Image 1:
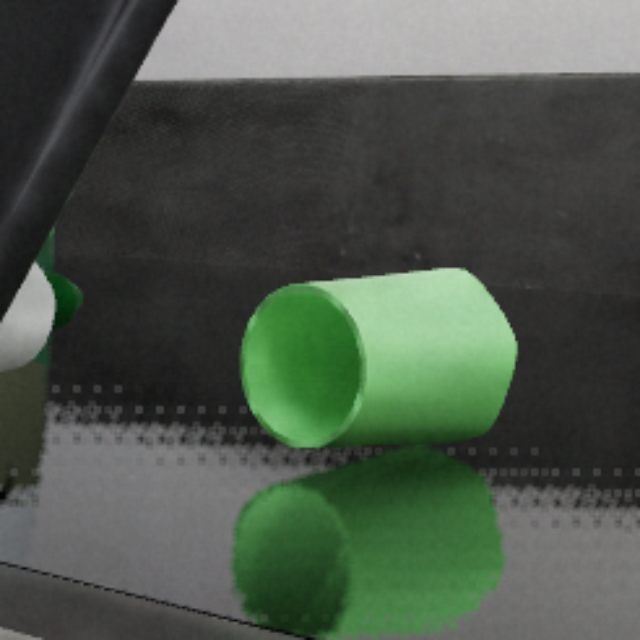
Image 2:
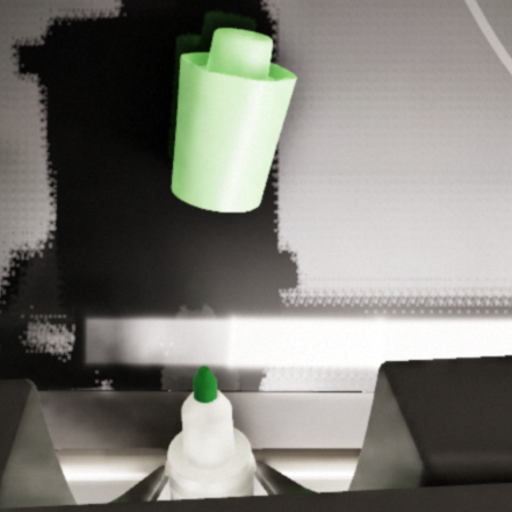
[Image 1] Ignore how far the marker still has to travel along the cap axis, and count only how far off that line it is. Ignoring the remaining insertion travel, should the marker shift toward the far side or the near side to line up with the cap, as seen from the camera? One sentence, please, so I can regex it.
It should shift toward the far side.
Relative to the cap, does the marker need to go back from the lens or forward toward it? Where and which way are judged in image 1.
Back from the lens, 3.0 mm.
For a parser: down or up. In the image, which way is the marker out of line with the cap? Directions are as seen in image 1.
up
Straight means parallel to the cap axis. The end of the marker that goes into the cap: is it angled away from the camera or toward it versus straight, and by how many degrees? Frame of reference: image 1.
Away from the camera, 12.0°
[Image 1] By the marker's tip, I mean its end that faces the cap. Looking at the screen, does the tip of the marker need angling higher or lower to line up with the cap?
Lower
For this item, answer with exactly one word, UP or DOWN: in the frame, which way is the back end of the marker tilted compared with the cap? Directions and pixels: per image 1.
DOWN
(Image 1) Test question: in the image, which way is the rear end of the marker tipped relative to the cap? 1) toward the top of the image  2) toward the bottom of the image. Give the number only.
2
